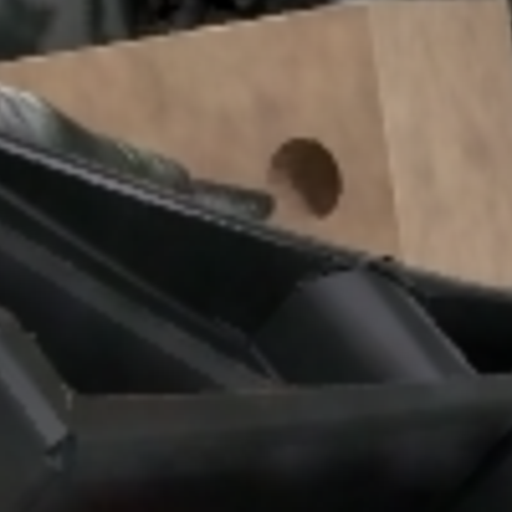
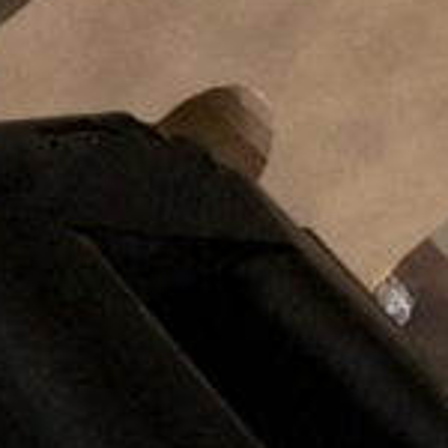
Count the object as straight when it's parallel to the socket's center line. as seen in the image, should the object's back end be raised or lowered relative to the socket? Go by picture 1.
it should be lowered.
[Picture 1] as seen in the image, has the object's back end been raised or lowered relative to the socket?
it's been raised.
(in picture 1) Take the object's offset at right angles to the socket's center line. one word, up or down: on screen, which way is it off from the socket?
down
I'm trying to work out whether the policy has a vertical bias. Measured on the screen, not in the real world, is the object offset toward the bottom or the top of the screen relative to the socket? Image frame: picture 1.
Bottom
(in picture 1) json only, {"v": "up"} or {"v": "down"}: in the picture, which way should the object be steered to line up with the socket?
{"v": "up"}
